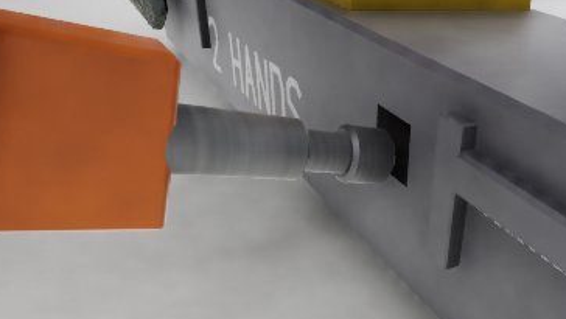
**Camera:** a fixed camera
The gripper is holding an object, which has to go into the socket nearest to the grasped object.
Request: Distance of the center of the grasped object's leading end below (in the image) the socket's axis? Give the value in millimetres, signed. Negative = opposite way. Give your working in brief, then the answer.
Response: Leading end at (382, 156), socket at (392, 145)
Gap along the axis ≈ 1.4 mm
Pushed straight in, it lands at (390, 155)
Its miss has a component of 9.5 px down in the image
Scale that way ≈ 6.93 px/mm
Offset = 9.5 / 6.93 = 1.4 mm
Final answer: 1.4
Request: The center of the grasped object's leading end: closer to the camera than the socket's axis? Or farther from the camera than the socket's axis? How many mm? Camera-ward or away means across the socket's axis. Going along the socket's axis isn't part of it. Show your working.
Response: Leading end at (382, 156), socket at (392, 145)
Gap along the axis ≈ 1.4 mm
Pushed straight in, it lands at (390, 155)
Its miss has a component of 3.6 px farther from the camera
Scale that way ≈ 3.2 px/mm
Offset = 3.6 / 3.2 = 1.1 mm
Final answer: farther, 1.1 mm
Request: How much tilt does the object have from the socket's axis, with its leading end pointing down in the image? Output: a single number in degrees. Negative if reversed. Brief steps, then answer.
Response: Leading end at (382, 156)
30 mm back along its center line: (151, 137)
If it were straight, that would be at (154, 196)
The difference has a component of 58.1 px up in the image
At about 9.1 px/mm, that's 58.1 / 9.1 = 6.4 mm
Its back end leans asin(6.4 / 30) = 12° that way, so its leading end points down in the image
Final answer: 12
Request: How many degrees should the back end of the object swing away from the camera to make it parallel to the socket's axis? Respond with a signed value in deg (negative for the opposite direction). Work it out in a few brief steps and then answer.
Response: If it were straight, the object would be seen about 63° from end-on
It's seen about 57° from end-on
Its back end leans 63 - 57 = 6° closer to the camera, so its leading end points farther from the camera
Final answer: 6
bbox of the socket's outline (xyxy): [376, 103, 410, 187]
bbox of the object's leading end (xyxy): [367, 128, 397, 183]
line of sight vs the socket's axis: 62°
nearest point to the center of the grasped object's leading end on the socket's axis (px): (383, 146)
